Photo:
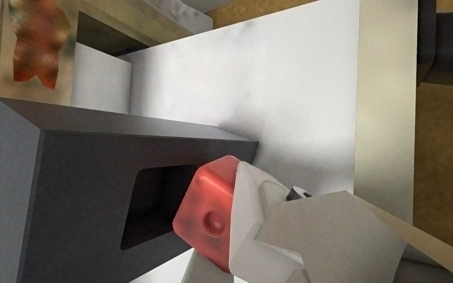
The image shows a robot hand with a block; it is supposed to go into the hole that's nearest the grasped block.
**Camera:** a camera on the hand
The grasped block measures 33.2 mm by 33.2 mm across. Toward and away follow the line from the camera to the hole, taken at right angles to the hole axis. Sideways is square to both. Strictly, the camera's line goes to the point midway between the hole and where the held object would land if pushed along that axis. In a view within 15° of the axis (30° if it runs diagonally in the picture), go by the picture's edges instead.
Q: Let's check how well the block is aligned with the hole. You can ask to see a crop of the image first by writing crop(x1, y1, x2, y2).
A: crop(80, 63, 300, 283)
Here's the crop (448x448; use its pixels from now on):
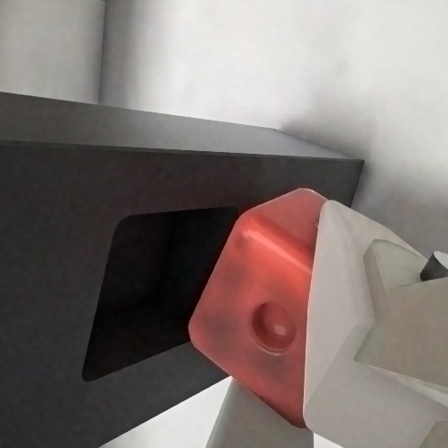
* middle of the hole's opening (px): x=169, y=285
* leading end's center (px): x=246, y=252
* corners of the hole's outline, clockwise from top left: x=117, y=216, x=240, y=205, x=206, y=334, x=78, y=386
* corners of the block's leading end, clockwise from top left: x=237, y=208, x=302, y=182, x=252, y=283, x=177, y=337
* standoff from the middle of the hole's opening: 6.4 mm
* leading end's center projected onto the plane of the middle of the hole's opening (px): x=225, y=241
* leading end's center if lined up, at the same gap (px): x=189, y=299
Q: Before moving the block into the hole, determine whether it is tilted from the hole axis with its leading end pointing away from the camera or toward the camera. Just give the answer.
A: toward
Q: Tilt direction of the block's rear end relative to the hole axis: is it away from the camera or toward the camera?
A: away
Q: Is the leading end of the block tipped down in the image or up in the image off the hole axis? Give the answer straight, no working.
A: up
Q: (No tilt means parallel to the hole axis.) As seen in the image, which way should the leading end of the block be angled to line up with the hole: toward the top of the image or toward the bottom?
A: bottom
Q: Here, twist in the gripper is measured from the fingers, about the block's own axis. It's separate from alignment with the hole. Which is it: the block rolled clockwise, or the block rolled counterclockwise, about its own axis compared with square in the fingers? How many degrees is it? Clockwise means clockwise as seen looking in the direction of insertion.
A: counterclockwise, 6.6 deg
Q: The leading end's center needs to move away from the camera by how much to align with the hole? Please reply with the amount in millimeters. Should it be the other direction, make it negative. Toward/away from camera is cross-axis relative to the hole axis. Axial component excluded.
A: -9.4
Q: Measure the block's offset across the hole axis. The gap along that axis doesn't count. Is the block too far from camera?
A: Yes
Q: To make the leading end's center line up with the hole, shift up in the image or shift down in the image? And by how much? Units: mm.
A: down, 14.3 mm
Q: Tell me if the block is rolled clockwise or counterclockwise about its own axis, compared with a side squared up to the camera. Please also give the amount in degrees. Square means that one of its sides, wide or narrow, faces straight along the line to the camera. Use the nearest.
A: counterclockwise, 30.5 deg
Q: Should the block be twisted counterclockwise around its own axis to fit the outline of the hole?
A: no
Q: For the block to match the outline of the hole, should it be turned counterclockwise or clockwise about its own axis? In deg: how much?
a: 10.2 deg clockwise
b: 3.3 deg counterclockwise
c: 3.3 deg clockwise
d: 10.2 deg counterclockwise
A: c
